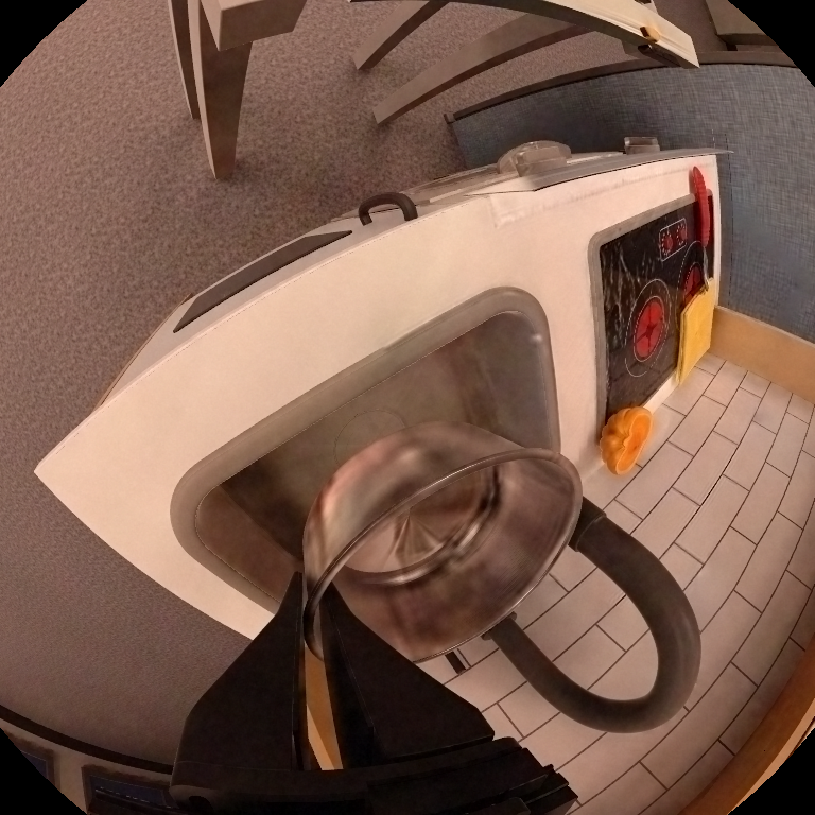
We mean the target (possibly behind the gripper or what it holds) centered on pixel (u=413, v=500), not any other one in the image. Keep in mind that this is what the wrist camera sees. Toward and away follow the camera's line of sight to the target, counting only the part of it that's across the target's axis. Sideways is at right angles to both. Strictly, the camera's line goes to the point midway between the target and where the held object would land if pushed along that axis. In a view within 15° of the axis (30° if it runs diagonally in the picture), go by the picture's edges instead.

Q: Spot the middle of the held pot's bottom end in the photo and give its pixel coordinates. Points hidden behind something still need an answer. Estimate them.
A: [408, 512]

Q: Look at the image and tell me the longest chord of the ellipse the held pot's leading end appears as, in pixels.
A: 195

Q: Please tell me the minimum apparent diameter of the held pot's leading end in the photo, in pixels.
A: 130

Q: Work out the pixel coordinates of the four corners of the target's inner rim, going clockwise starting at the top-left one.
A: [167, 517], [532, 293], [555, 476], [326, 633]

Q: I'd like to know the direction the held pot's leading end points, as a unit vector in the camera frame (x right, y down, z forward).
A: [-0.44, -0.41, 0.80]

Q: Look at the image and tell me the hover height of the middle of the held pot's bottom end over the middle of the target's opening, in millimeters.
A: 35

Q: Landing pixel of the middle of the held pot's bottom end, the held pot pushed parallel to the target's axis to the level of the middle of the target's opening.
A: [379, 471]

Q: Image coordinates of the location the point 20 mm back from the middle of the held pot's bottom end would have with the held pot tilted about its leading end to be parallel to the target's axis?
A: [430, 541]

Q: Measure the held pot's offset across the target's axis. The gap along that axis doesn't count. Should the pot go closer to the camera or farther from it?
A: Farther
